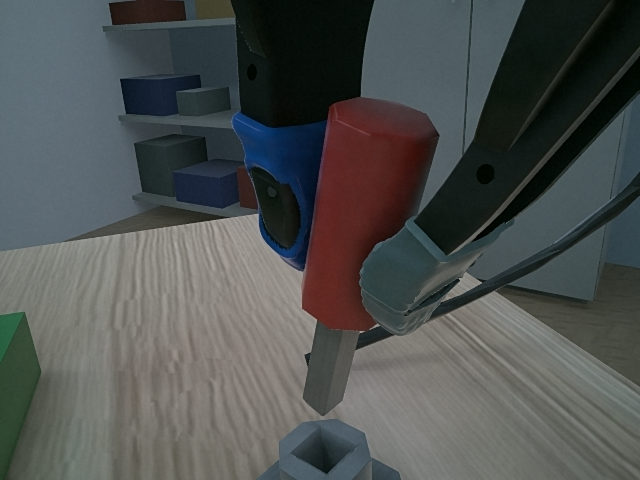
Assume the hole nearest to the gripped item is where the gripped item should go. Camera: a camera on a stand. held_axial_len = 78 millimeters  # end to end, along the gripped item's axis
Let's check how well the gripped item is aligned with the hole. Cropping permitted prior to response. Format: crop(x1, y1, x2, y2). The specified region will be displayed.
crop(220, 240, 460, 480)
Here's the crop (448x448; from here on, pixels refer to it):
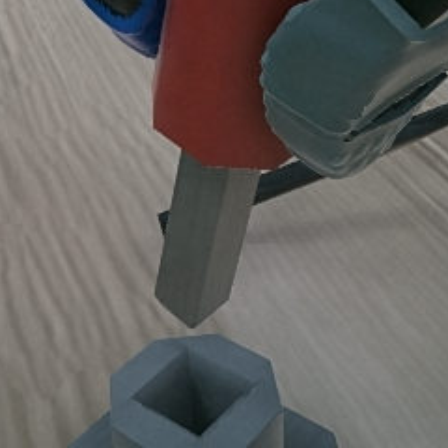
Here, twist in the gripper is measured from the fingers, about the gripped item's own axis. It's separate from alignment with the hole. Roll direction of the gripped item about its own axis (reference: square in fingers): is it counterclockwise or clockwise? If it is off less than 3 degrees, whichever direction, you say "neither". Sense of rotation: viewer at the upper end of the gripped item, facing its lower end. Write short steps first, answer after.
Across its lower end, its midline runs from (170, 290) to (208, 322)
Square in the fingers, that would run from (170, 290) to (209, 321)
So it's rolled about 1° clockwise
=> neither
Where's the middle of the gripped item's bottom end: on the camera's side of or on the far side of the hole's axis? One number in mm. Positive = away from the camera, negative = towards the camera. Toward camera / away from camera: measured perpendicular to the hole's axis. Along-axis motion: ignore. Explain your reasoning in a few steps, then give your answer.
Lower end at (189, 306), hole at (194, 391)
Gap along the axis ≈ 14.8 mm
Pushed straight in, it lands at (193, 390)
Its miss has a component of 1.3 px away from the camera
Scale that way ≈ 5.1 px/mm
Offset = 1.3 / 5.1 = 0.3 mm
=> 0.3
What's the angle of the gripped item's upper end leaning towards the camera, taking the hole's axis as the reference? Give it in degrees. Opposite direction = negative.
12
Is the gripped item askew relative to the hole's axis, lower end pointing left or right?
Left
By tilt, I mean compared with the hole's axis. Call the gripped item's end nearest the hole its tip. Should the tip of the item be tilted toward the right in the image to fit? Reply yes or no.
yes
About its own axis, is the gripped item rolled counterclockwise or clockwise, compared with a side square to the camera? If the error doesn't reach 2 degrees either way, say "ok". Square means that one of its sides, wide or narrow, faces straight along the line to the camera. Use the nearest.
Clockwise
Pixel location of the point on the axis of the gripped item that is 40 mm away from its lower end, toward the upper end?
(239, 79)
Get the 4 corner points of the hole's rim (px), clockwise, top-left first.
(134, 397), (188, 350), (252, 385), (200, 437)
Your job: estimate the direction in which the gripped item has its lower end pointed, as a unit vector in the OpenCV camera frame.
[-0.14, 0.83, 0.55]
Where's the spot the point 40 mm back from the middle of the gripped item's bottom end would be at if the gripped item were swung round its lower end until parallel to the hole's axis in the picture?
(176, 40)
